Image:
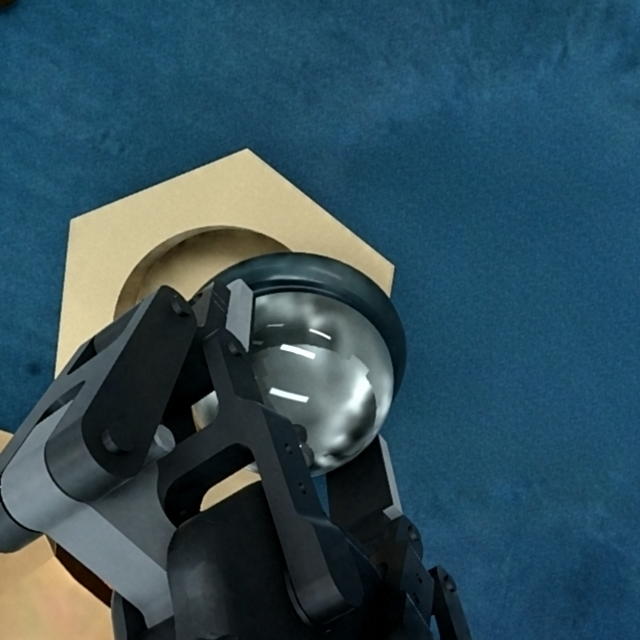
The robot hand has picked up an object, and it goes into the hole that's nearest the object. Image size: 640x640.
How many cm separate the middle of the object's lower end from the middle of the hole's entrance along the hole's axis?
Hard to tell from nearly end-on: probably 0.7 to 3.2 cm. A side view would help.
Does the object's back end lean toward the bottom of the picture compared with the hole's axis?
Yes
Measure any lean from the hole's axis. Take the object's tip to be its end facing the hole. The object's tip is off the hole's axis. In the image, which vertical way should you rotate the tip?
Down
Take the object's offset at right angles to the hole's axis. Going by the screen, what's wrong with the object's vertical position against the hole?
It's low
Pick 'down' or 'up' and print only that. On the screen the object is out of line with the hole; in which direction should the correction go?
up
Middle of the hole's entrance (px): [223, 335]
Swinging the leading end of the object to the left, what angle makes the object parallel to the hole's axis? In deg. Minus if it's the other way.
-2
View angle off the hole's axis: 10 degrees
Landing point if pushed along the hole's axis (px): [290, 349]
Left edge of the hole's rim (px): [112, 336]
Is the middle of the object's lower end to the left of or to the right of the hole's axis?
Right
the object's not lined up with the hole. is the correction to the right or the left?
to the left
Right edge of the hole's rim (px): [332, 334]
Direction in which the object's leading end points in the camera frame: [-0.07, -0.48, 0.88]
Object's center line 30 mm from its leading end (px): [293, 410]
